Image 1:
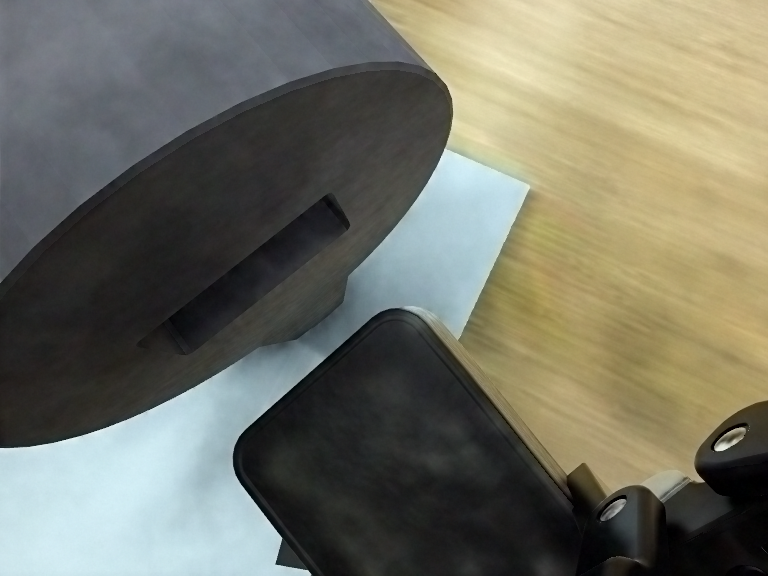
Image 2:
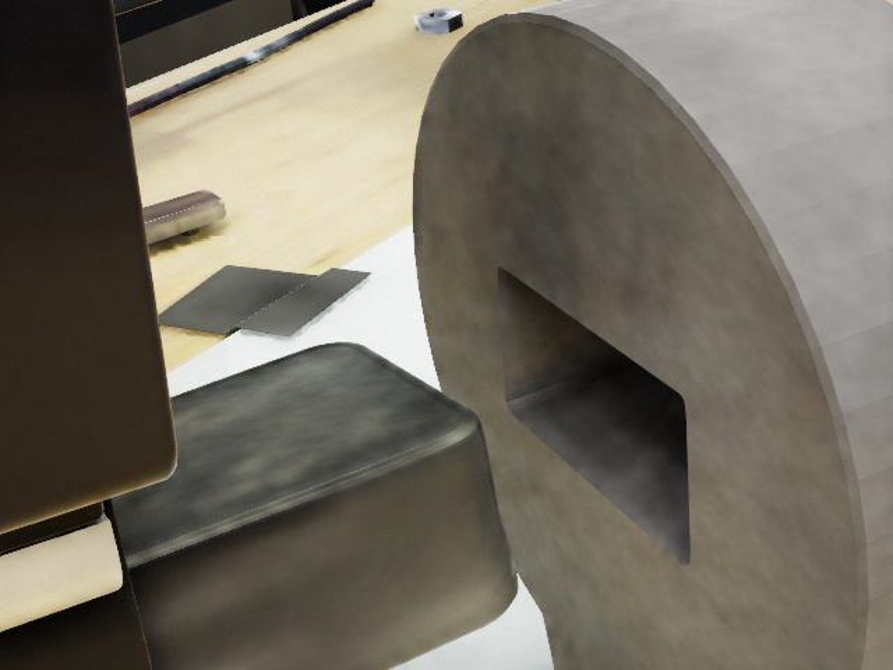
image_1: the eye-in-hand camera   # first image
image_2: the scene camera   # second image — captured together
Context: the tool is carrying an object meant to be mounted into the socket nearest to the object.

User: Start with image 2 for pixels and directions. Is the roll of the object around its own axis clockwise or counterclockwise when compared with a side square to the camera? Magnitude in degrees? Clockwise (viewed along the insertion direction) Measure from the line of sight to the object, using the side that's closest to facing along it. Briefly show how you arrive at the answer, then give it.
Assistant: Across its leading end, its midline runs from (422,371) to (455,534)
Square to the camera, that would run from (405,369) to (473,541)
So it's rolled about 27° clockwise
Final answer: clockwise, 27°
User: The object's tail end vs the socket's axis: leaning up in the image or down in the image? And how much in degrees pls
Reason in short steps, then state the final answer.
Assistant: Leading end at (439,455)
30 mm back along its center line: (257,528)
If it were straight, that would be at (255,523)
The difference has a component of 4.7 px down in the image
At about 6.97 px/mm, that's 4.7 / 6.97 = 0.7 mm
Its tail end leans asin(0.7 / 30) = 1° that way, so its leading end points up in the image
Final answer: down, 1°
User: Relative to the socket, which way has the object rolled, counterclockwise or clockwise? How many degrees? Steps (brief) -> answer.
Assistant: Across its leading end, its midline runs from (422,371) to (455,534)
Matched to the socket, that would run from (429,376) to (448,527)
So it's rolled about 10° counterclockwise
Final answer: counterclockwise, 10°
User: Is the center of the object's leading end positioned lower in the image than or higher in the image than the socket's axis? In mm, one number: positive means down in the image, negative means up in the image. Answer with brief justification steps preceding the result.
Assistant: Leading end at (439,455), socket at (585,406)
Gap along the axis ≈ 26.8 mm
Pushed straight in, it lands at (587,399)
Its miss has a component of 5.3 px up in the image
Scale that way ≈ 6.26 px/mm
Offset = 5.3 / 6.26 = 0.8 mm
Final answer: -0.8
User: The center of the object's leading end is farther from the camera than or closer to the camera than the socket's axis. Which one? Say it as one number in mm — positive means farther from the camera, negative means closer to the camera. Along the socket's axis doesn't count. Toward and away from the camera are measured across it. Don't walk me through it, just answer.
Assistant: -1.5
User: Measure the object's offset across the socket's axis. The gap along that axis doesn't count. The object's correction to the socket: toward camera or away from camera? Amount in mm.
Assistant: Away from camera, 1.5 mm.
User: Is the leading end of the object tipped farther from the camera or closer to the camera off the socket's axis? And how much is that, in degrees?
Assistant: farther, 1°
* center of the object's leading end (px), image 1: (322,365)
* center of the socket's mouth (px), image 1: (254,280)
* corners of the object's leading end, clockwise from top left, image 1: (224,440), (384,298), (404,302), (274,416)
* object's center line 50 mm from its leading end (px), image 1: (467,543)
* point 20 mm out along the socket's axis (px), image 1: (304,344)
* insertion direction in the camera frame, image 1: [-0.63, -0.76, 0.17]
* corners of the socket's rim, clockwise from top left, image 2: (494,261), (689,400), (689,571), (506,410)
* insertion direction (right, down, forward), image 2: [0.88, -0.30, 0.36]
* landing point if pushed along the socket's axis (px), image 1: (254,277)
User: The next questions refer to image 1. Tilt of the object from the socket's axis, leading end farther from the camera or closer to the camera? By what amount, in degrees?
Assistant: 0°
